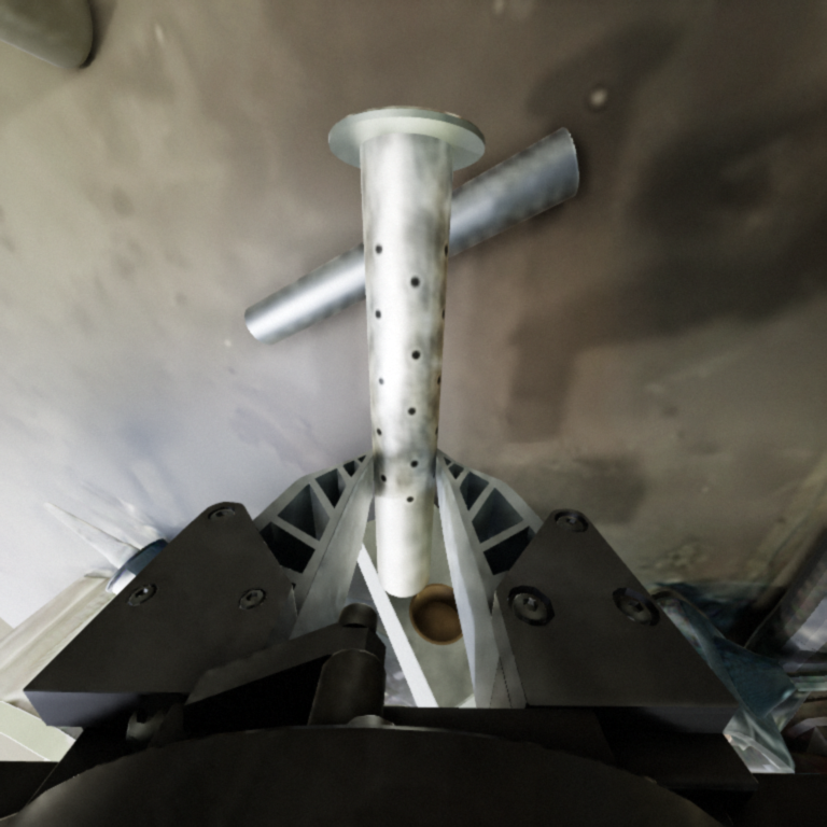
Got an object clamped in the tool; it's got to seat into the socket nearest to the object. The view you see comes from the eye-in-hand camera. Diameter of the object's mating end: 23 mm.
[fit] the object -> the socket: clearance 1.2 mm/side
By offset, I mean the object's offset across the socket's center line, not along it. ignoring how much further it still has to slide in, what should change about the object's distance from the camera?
make it closer

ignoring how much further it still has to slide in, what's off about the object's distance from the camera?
it's too far

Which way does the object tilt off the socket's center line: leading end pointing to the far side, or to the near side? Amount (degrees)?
Near side, 2°

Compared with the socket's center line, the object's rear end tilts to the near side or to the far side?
Far side

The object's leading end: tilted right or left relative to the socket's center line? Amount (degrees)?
Right, 1°
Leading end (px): [404, 572]
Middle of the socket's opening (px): [439, 611]
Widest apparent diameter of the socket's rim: 58 px
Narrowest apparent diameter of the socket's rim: 53 px
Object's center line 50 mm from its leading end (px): [404, 480]
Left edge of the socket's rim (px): [411, 608]
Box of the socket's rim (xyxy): [411, 585, 466, 641]
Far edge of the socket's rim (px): [439, 585]
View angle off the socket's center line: 32°
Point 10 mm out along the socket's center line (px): [440, 597]
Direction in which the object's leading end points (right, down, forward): [-0.02, 0.91, 0.41]
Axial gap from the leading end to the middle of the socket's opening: 20.8 mm
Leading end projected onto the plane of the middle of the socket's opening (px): [402, 602]
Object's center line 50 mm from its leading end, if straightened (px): [407, 483]
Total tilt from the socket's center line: 2°
